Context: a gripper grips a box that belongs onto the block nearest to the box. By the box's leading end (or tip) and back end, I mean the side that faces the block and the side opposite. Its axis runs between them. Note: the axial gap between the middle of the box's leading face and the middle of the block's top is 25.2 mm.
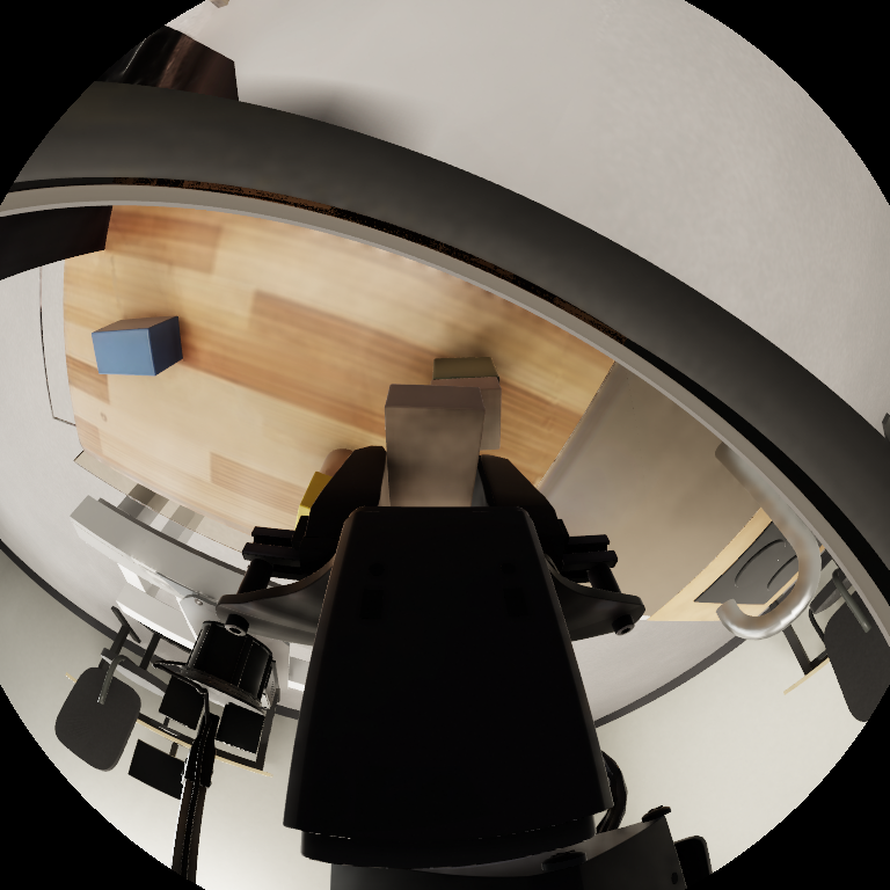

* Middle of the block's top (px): [467, 422]
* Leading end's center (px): [431, 458]
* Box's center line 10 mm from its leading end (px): [431, 477]
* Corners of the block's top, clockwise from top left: [429, 391], [502, 388], [500, 450], [434, 453]
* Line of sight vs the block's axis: 29°
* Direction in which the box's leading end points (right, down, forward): [-0.03, -0.59, 0.80]

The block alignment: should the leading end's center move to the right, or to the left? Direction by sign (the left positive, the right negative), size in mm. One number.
-15

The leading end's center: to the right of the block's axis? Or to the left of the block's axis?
Left

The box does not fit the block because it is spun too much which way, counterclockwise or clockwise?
clockwise

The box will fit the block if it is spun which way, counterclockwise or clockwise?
counterclockwise

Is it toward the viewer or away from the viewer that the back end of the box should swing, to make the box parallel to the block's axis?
Toward

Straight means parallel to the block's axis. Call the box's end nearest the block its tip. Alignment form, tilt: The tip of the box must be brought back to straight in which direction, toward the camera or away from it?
The tip must be brought back 5° away from the camera.

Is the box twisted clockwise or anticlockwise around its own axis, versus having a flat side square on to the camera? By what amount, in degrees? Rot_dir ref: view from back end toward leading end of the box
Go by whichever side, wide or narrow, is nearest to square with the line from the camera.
2° clockwise
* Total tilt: 5°
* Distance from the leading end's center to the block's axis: 15 mm
